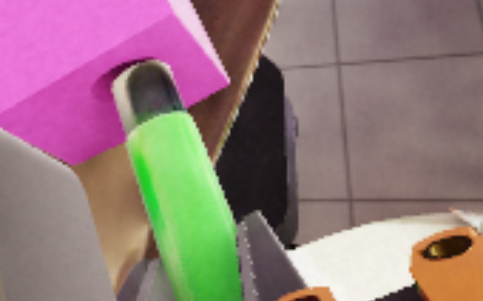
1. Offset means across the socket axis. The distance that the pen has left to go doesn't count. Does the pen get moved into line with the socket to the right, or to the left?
left

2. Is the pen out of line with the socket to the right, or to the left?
right

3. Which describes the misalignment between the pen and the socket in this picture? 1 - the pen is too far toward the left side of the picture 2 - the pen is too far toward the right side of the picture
2
